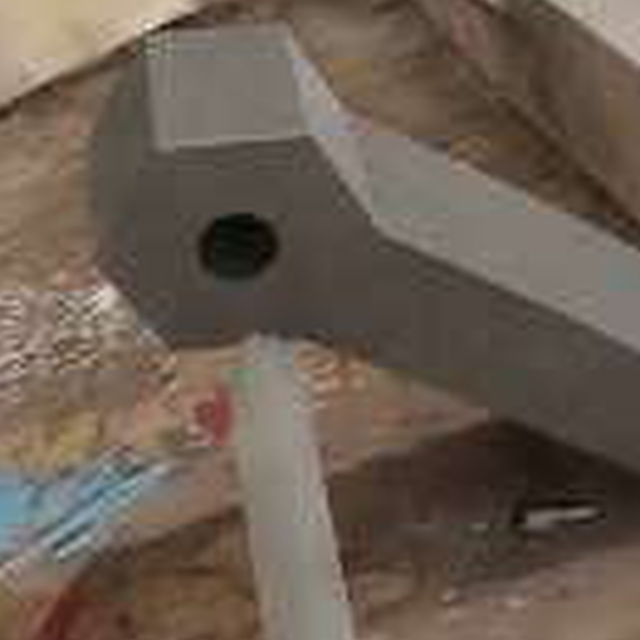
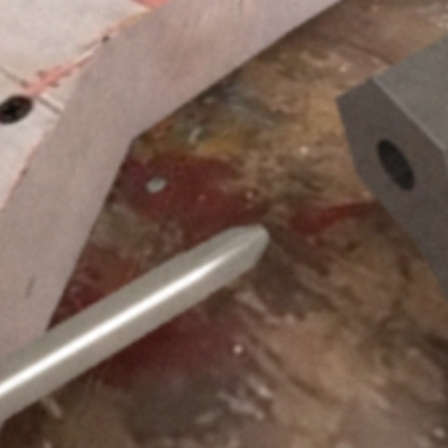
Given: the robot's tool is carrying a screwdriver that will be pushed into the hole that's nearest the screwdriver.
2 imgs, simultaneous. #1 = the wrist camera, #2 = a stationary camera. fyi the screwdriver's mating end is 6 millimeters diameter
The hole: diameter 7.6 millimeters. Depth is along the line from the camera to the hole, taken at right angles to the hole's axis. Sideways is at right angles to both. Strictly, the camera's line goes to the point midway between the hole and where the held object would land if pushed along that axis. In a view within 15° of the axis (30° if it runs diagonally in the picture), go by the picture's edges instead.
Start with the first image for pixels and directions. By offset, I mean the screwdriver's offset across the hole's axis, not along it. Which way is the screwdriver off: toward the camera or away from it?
Toward the camera, 2.6 mm.

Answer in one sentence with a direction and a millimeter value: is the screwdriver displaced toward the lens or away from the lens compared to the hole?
It is displaced 2.6 mm toward the lens.
